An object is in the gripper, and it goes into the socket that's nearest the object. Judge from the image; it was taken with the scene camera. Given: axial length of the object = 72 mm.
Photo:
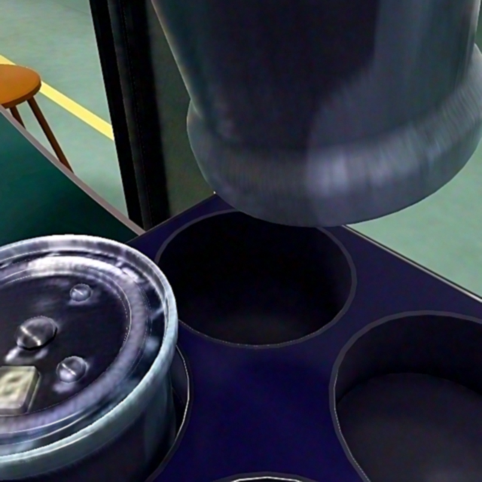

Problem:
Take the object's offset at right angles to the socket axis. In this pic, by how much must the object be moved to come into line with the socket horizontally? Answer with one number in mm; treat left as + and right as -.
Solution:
+20.3 mm

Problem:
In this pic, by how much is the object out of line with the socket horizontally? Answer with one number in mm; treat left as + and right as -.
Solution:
-20.3 mm

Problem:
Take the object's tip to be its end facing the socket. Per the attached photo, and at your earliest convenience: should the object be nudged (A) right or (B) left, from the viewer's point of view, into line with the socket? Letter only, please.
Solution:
B

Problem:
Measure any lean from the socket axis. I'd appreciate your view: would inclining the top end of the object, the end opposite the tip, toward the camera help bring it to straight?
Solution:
No

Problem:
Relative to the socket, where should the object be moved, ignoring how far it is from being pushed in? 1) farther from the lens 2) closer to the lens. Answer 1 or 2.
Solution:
1

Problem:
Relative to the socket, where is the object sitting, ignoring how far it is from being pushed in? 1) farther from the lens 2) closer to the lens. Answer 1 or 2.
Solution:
2

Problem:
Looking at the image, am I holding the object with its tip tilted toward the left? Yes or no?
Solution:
No
